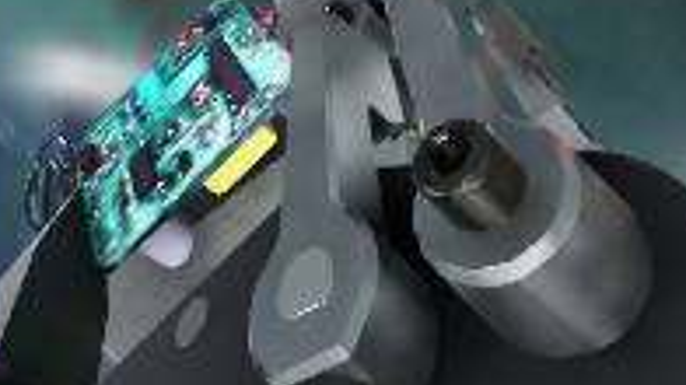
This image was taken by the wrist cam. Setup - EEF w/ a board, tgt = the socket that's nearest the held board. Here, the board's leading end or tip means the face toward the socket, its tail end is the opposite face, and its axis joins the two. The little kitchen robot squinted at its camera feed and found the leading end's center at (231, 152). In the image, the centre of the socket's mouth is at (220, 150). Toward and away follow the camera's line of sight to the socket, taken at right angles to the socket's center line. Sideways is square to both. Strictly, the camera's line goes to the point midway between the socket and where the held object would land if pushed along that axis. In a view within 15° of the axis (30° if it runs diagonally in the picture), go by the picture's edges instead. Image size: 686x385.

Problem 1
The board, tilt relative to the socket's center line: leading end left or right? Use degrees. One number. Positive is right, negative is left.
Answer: 8
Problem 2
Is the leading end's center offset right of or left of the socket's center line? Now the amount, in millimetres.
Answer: right, 1.6 mm
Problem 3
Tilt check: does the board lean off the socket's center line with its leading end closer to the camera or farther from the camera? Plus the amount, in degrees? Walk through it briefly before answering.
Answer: Leading end at (231, 152)
20 mm back along its center line: (179, 114)
If it were straight, that would be at (187, 105)
The difference has a component of 0.2 px closer to the camera
At about 2.6 px/mm, that's 0.2 / 2.6 = 0.1 mm
Its tail end leans asin(0.1 / 20) = 0° that way
So: 0°
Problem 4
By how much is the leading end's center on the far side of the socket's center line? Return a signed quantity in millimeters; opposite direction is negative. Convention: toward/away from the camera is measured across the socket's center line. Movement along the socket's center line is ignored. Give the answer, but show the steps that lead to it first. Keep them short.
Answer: Leading end at (231, 152), socket at (220, 150)
Gap along the axis ≈ 7.2 mm
Pushed straight in, it lands at (245, 168)
Its miss has a component of 31.2 px closer to the camera
Scale that way ≈ 2.76 px/mm
Offset = 31.2 / 2.76 = 11.3 mm
So: -11.3
